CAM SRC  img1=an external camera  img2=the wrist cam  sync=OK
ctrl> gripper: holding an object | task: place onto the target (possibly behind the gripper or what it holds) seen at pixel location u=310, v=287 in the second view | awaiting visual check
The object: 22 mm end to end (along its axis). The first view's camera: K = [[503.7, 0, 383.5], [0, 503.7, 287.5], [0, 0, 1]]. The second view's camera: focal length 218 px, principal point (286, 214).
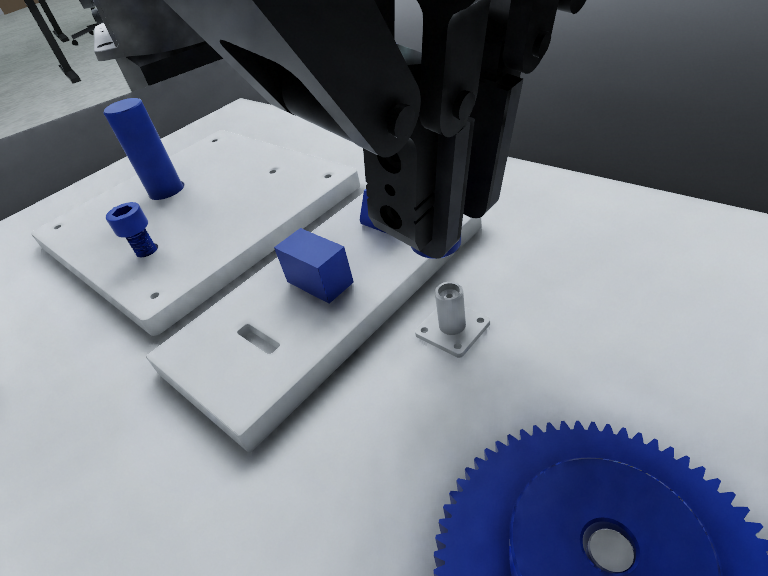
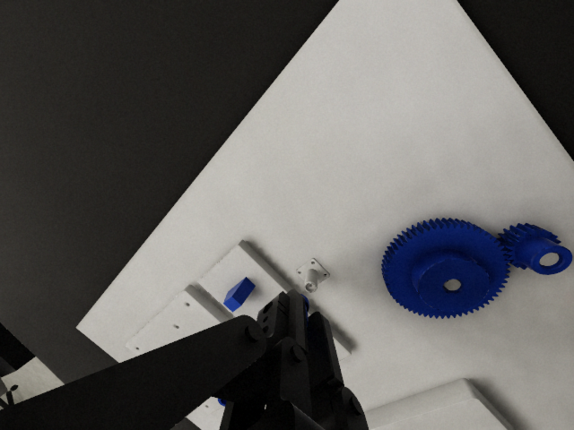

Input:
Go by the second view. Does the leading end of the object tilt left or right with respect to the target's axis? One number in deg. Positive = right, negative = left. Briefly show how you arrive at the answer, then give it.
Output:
Leading end at (296, 303)
10 mm back along its center line: (295, 315)
If it were straight, that would be at (294, 316)
The difference has a component of 1.5 px right
At about 1.89 px/mm, that's 1.5 / 1.89 = 0.8 mm
Its rear end leans asin(0.8 / 10) = 5° that way, so its leading end points left
So: -5
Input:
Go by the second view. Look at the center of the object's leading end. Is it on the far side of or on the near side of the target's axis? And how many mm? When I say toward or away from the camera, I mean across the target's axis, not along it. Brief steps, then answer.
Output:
The second view: leading end at (296, 303), target at (310, 287)
The first view: leading end at (435, 242), target at (448, 290)
Let g be the gap along the axis, d the offset away from the second view's camera, and s the offset to the right in the second view
s ≈ -6.4 mm
In the second view it looks 9.8 mm out along the axis: 0.62 g + 0.79 d + 0.03 s = 9.8
In the first view it looks -2.4 mm across the axis (right is positive): -1.0 d = -2.4
Solving: g = 13.1 mm, d = 2.4 mm
So: far side, 2.4 mm
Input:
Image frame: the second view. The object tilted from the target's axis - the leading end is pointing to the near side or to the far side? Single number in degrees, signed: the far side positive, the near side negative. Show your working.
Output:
Leading end at (296, 303)
10 mm back along its center line: (295, 315)
If it were straight, that would be at (294, 316)
The difference has a component of 0.8 px to the near side
At about 1.44 px/mm, that's 0.8 / 1.44 = 0.6 mm
Its rear end leans asin(0.6 / 10) = 3° that way, so its leading end points to the far side
So: 3
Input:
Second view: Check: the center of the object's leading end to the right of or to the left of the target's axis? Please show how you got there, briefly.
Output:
Leading end at (296, 303), target at (310, 287)
Gap along the axis ≈ 13.2 mm
Pushed straight on, it lands at (299, 288)
Its miss has a component of 10.3 px left
Scale that way ≈ 1.61 px/mm
Offset = 10.3 / 1.61 = 6.4 mm
So: left
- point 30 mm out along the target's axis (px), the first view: (439, 203)
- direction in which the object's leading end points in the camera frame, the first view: [0.11, 0.68, 0.72]
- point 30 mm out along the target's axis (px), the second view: (305, 326)
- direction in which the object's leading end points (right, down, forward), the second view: [0.11, -0.30, 0.95]
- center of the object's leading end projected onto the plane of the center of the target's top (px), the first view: (439, 276)
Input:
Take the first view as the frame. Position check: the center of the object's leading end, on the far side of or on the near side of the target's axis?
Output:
far side
